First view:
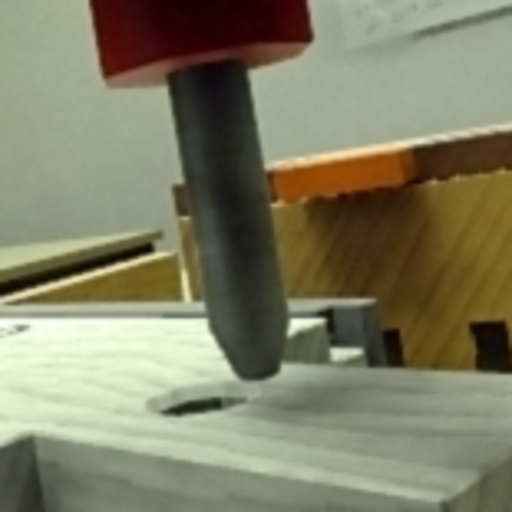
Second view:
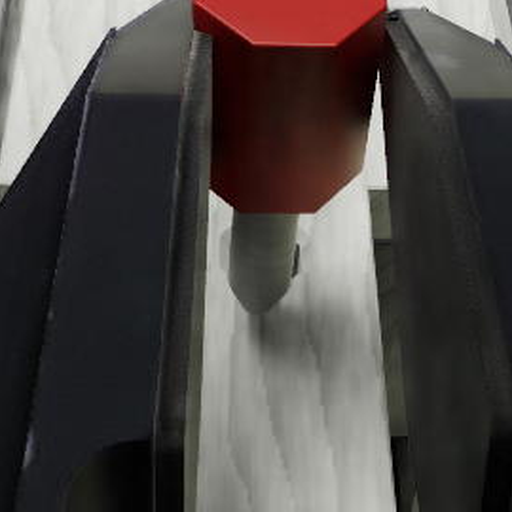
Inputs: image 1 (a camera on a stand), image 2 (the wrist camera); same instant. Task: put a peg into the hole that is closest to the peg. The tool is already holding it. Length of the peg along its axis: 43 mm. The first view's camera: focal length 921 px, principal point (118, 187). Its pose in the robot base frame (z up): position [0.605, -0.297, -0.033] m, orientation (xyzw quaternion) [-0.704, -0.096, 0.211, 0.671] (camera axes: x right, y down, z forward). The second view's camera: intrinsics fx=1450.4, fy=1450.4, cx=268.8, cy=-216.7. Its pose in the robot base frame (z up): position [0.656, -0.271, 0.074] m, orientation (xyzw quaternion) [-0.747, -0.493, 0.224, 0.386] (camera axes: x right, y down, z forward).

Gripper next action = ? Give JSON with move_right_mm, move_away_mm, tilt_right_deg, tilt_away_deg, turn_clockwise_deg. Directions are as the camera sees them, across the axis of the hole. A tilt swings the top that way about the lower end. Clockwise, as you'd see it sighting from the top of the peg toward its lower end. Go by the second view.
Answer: {"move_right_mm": 0.4, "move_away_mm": 7.3, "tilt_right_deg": -1, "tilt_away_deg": -1, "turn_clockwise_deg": 0}
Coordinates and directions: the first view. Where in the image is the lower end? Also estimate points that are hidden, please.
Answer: (258, 377)
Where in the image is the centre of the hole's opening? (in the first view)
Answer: (201, 397)
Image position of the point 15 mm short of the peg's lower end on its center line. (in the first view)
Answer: (224, 175)
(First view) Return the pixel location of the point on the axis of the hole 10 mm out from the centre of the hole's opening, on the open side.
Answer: (180, 274)
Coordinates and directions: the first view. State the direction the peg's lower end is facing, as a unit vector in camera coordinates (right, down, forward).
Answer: [0.17, 0.99, -0.02]
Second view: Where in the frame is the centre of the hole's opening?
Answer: (265, 251)
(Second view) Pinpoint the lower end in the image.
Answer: (256, 302)
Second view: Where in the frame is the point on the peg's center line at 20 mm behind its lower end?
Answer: (270, 166)
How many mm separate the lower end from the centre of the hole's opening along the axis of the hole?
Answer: 2.3 mm
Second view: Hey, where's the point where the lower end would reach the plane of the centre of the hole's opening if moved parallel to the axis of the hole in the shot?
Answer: (256, 316)
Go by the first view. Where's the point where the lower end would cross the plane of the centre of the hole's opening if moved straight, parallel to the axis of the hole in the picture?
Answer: (264, 408)
